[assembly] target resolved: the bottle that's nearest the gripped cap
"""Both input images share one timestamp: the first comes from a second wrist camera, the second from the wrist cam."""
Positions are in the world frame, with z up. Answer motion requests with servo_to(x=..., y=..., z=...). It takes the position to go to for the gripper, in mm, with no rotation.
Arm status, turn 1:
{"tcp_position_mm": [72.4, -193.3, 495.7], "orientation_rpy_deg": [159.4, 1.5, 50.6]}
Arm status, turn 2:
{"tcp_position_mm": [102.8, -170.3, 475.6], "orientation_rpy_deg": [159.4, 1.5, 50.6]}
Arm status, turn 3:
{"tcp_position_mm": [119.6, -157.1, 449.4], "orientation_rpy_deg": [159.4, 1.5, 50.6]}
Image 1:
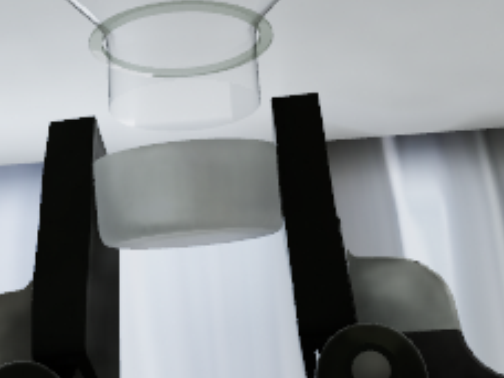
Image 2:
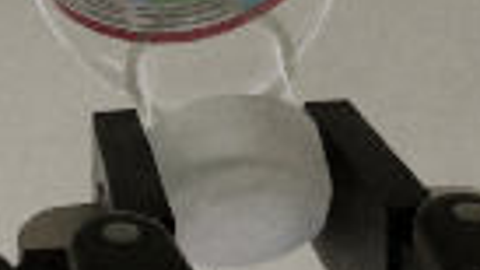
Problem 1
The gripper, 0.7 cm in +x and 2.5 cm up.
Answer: servo_to(x=126.6, y=-157.1, z=474.4)
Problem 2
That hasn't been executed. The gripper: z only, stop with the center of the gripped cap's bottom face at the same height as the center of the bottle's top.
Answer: servo_to(x=119.6, y=-157.1, z=442.3)
